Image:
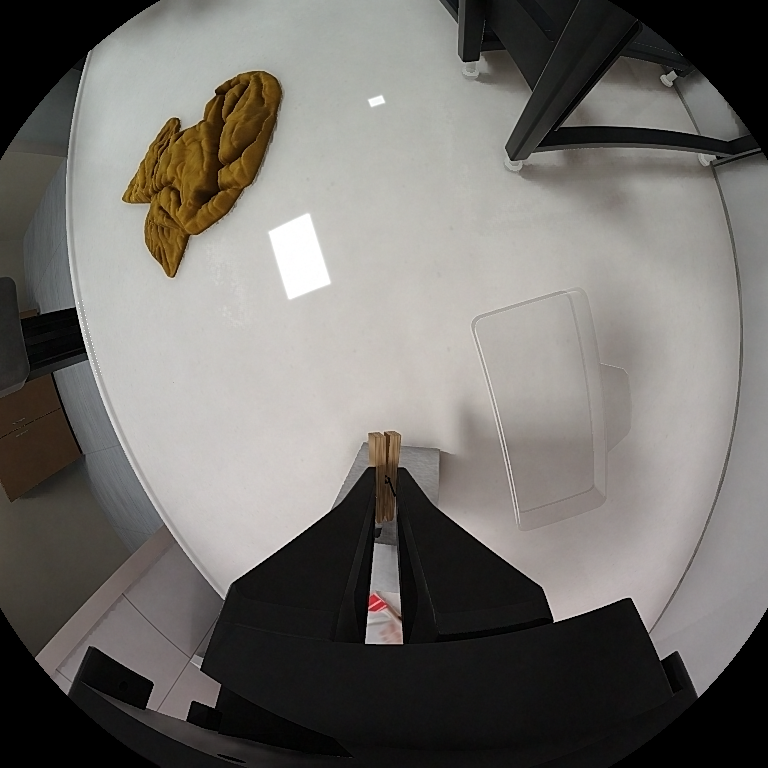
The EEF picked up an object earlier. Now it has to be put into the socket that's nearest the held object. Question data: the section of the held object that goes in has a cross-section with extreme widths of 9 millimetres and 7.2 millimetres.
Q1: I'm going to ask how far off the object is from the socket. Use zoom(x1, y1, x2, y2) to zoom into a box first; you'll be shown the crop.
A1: zoom(330, 430, 460, 560)
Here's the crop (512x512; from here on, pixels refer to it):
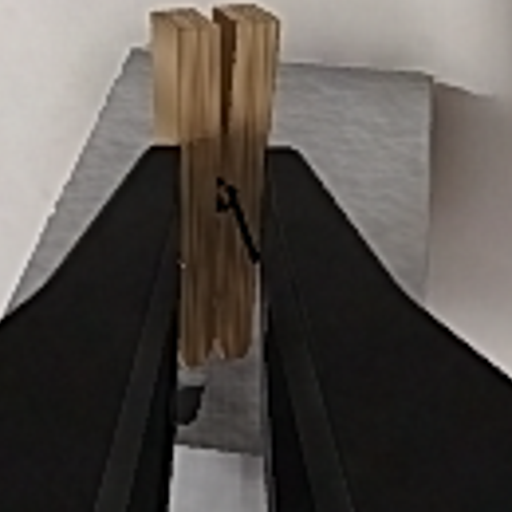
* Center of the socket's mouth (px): (155, 393)
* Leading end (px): (203, 349)
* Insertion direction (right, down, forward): [-0.01, 0.95, 0.30]
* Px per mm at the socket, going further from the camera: 6.4
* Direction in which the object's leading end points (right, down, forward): [-0.04, 0.99, 0.11]
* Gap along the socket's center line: 7 mm
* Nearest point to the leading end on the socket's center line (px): (154, 349)
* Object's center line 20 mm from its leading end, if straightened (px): (205, 196)
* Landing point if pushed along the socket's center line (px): (203, 393)
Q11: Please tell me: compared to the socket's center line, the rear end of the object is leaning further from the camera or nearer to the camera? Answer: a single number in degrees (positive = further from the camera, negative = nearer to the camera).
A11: 11
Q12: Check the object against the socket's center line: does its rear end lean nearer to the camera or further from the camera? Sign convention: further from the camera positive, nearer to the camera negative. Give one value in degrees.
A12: 11
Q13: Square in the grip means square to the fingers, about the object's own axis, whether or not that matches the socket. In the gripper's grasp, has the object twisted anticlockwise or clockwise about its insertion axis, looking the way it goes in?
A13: Anticlockwise
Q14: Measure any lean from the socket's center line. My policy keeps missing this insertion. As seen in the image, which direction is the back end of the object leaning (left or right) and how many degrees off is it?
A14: Right, 2 degrees
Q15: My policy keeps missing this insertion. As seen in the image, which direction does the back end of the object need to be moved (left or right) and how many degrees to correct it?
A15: Left, 2 degrees
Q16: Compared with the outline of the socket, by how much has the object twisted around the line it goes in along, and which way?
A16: Anticlockwise, 32°.
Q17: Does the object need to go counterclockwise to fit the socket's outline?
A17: No
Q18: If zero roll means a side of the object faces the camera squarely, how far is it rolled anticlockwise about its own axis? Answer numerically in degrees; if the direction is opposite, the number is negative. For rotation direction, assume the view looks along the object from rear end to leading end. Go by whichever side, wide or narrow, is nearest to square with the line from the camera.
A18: 24
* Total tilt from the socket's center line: 12 degrees
